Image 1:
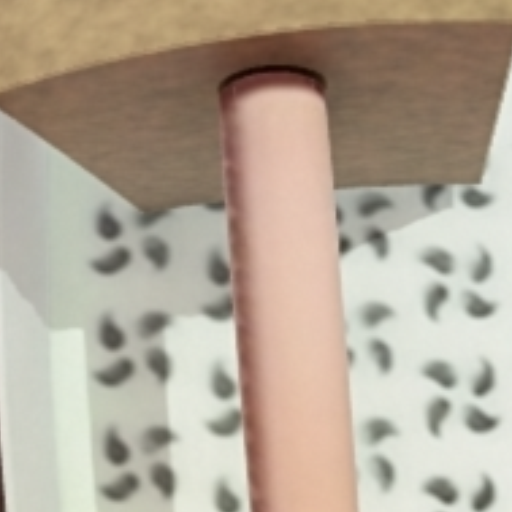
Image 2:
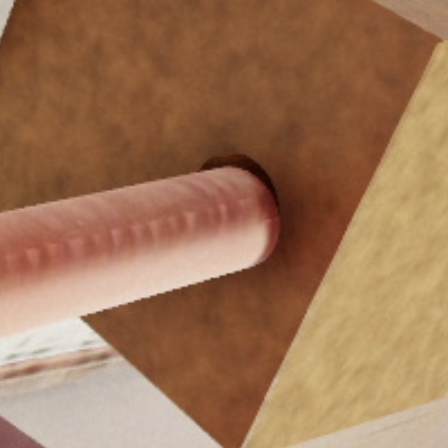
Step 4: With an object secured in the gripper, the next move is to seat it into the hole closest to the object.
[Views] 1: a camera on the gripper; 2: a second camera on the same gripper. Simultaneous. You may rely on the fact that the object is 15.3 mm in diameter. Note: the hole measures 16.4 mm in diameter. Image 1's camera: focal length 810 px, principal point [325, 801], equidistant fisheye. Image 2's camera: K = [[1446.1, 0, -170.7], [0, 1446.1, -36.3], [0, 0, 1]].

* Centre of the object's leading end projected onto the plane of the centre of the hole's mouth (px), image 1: [270, 80]
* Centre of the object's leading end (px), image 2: [234, 217]
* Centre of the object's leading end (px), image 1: [271, 96]
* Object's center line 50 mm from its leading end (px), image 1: [295, 404]
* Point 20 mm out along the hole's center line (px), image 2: [150, 216]
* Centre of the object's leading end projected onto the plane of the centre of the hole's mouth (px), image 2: [245, 215]
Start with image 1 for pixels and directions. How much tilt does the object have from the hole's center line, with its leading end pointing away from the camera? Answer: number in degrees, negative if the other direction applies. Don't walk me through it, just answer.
4
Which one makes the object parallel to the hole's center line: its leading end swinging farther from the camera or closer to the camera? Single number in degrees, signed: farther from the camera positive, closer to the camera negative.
-4
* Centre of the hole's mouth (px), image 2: [233, 205]
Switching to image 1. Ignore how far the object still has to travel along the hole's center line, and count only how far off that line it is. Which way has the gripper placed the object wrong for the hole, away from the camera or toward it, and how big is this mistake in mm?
Toward the camera, 3 mm.
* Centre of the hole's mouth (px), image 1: [272, 87]
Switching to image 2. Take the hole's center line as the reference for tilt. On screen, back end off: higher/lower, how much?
Lower, 3°
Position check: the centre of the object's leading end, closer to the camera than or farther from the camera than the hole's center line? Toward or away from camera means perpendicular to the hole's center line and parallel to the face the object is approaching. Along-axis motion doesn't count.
Closer
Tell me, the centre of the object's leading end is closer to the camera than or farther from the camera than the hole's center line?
Closer
